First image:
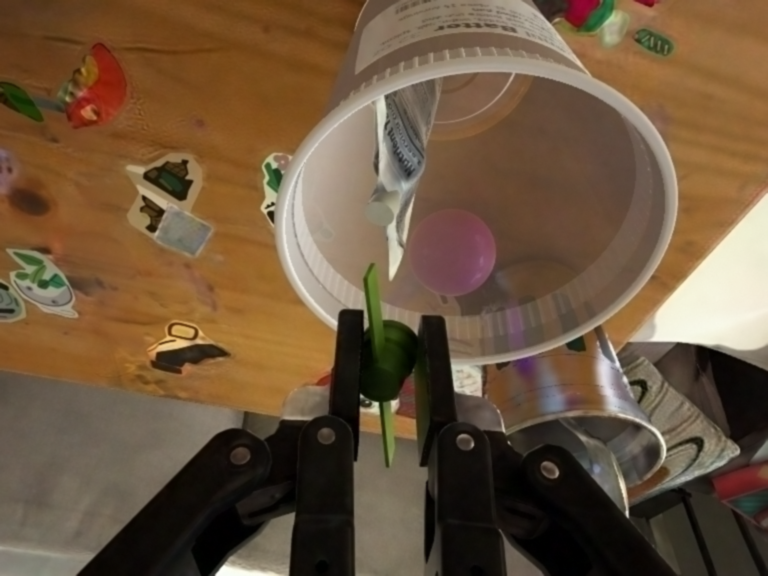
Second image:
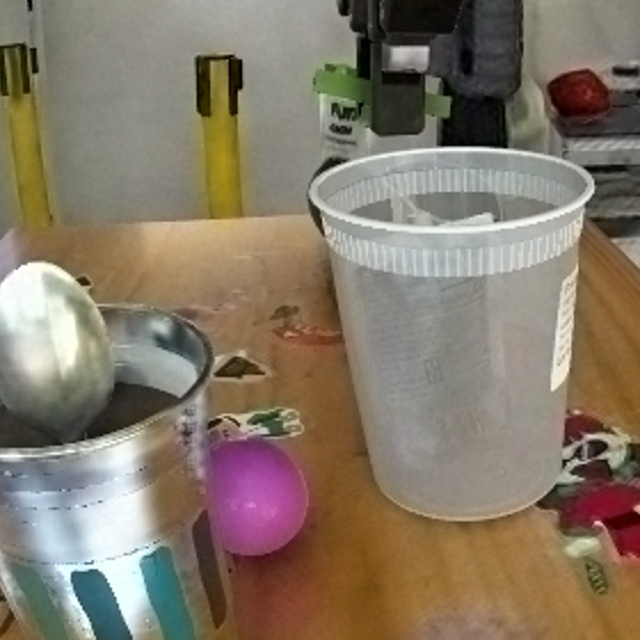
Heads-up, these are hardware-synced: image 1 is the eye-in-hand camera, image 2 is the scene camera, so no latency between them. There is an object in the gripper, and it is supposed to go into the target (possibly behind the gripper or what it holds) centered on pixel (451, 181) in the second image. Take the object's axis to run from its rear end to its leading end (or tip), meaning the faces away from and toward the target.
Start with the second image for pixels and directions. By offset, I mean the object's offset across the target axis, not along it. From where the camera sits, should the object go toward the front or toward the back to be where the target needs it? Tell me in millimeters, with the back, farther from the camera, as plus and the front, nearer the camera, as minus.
-13.6 mm

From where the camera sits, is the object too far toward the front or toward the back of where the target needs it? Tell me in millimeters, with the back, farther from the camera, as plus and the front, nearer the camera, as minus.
+13.6 mm

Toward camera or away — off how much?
13.6 mm away from the camera.

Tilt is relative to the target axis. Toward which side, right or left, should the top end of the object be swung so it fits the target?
left

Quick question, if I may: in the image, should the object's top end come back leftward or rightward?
It should come back 10.6° leftward.

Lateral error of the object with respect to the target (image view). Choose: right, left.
Left

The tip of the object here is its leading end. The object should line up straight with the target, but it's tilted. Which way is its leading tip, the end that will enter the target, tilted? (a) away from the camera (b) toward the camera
b

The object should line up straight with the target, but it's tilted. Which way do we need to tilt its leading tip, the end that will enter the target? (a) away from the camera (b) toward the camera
a
